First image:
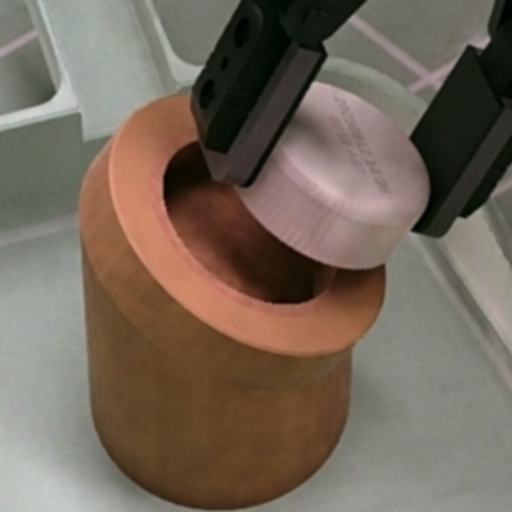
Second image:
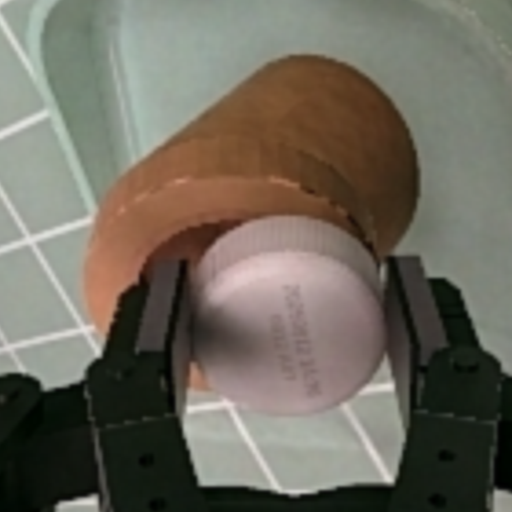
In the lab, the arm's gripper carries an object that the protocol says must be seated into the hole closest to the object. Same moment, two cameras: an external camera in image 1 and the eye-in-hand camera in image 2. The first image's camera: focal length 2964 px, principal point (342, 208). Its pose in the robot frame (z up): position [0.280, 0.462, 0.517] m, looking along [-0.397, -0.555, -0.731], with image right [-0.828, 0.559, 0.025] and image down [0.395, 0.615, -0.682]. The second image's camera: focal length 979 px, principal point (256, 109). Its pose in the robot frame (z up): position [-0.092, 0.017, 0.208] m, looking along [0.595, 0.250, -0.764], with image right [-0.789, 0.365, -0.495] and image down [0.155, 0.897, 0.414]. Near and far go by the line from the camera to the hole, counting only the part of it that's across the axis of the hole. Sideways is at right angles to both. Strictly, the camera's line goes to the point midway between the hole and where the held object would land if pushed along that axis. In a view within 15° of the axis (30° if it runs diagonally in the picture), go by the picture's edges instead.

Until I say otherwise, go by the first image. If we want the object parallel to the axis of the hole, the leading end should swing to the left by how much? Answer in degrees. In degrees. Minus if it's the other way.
5
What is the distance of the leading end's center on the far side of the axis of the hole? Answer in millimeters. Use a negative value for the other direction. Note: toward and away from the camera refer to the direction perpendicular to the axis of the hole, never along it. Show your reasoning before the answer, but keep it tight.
The first image: leading end at (312, 198), hole at (251, 220)
The second image: leading end at (286, 296), hole at (232, 294)
Let g be the gap along the axis, d the offset away from the first image's camera, and s the offset to the right in the first image
s ≈ 6.5 mm
In the first image it looks 11.9 mm out along the axis: 0.77 g + 0.64 d = 11.9
In the second image it looks 0.3 mm out along the axis: 0.69 g - 0.59 d + 0.41 s = 0.3
Solving: g = 6.1 mm, d = 11.2 mm
Answer: 11.2
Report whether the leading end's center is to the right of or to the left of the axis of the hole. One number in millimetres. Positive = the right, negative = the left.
6.5
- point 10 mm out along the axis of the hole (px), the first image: (276, 192)
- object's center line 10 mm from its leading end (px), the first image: (335, 165)
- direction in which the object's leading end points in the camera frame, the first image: [-0.49, 0.69, 0.53]
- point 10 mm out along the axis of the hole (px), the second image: (231, 326)
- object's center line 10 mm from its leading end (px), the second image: (287, 325)
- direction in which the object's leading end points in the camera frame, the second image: [0.00, -0.42, 0.91]
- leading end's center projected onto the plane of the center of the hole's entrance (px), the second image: (285, 276)
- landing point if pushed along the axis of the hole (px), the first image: (297, 215)
